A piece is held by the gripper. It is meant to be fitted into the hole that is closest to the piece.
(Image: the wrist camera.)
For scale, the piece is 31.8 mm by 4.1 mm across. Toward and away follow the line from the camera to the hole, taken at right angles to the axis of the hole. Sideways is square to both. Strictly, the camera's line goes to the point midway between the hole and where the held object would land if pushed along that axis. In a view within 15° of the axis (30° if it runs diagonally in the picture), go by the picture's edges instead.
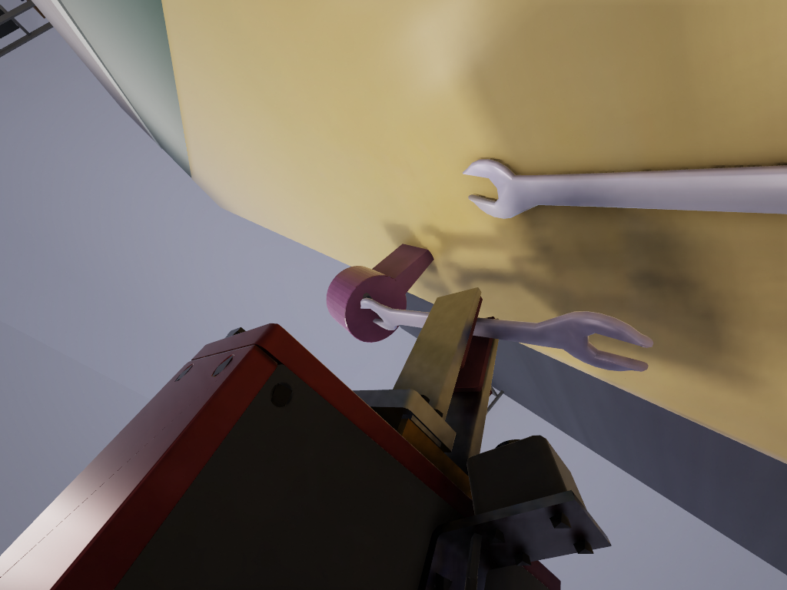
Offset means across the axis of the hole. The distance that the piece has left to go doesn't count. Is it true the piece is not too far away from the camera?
Yes

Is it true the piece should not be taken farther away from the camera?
No

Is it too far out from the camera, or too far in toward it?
Too far in toward the camera, 16.3 mm.

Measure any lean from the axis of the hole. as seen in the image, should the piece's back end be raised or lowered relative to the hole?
it should be lowered.

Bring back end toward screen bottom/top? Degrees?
Toward screen bottom, 13°
